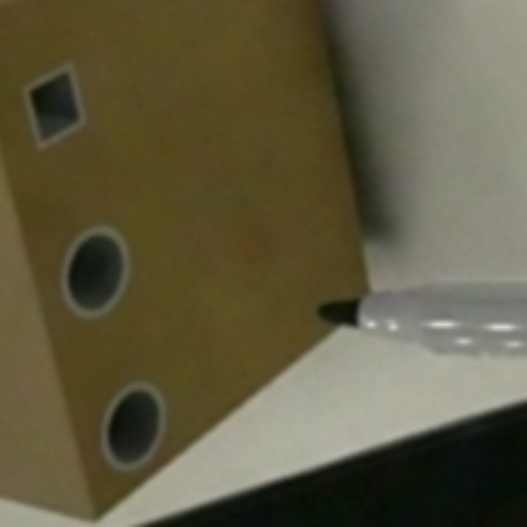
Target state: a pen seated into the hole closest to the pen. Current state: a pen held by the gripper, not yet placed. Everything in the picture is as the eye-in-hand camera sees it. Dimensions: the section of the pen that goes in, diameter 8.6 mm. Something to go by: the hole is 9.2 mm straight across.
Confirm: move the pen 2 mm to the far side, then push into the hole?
No. Tilt the pen's back end 7 degrees toward the bottom of the picture, pivoting on its leading end. Then make that move, and slide it straight in.
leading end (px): (317, 312)
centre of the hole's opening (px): (96, 272)
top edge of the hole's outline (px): (104, 234)
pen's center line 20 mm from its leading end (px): (471, 317)
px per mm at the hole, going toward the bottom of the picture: 8.5
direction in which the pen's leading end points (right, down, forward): [-0.88, 0.02, 0.47]
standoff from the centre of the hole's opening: 35 mm
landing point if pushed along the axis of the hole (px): (83, 267)
